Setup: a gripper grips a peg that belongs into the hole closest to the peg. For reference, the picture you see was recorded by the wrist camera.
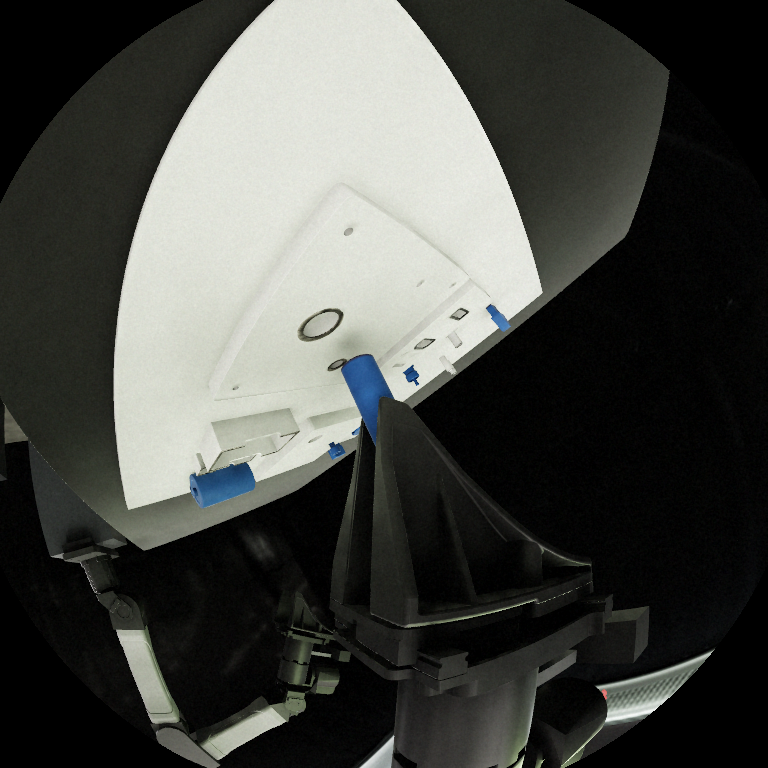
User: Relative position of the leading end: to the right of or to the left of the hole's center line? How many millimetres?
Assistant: 5.2 mm right

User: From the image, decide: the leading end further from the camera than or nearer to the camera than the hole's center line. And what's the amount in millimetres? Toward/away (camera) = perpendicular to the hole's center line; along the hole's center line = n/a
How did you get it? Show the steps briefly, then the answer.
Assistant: Leading end at (356, 363), hole at (321, 325)
Gap along the axis ≈ 20.2 mm
Pushed straight in, it lands at (336, 328)
Its miss has a component of 10.1 px further from the camera
Scale that way ≈ 1.07 px/mm
Offset = 10.1 / 1.07 = 9.4 mm
So: 9.4 mm further

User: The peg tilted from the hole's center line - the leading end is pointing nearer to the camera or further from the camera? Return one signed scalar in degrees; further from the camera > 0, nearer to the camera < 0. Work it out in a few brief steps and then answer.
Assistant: If it were straight, the peg would be seen about 70° from end-on
It's seen about 67° from end-on
Its rear end leans 70 - 67 = 3° nearer to the camera, so its leading end points further from the camera
So: 3

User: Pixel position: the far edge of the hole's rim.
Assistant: (326, 333)

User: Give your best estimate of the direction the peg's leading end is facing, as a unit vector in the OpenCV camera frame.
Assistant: [-0.43, -0.85, 0.30]

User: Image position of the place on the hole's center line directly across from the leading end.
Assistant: (342, 362)

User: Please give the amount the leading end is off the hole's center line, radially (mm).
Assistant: 10.7
